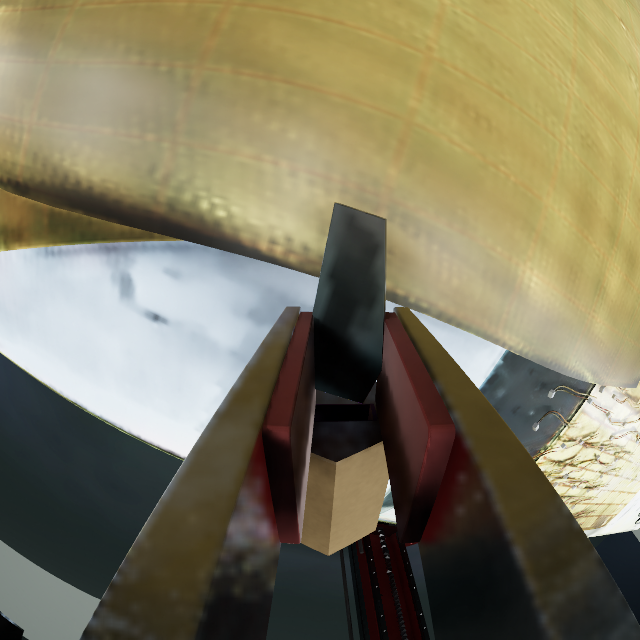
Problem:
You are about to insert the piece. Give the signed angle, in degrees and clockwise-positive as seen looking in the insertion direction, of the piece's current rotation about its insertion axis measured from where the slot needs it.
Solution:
+17°
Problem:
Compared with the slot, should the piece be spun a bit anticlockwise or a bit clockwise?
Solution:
anticlockwise
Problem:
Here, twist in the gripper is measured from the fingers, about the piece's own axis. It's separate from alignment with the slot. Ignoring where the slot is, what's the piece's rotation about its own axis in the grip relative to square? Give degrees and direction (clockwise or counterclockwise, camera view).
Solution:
14° clockwise
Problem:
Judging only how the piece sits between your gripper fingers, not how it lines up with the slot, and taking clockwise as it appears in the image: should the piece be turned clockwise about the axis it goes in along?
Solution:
No
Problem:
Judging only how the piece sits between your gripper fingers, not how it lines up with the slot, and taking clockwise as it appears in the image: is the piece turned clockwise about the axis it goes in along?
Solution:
Yes
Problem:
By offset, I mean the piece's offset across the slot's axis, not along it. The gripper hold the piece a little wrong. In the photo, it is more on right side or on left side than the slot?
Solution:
Right side
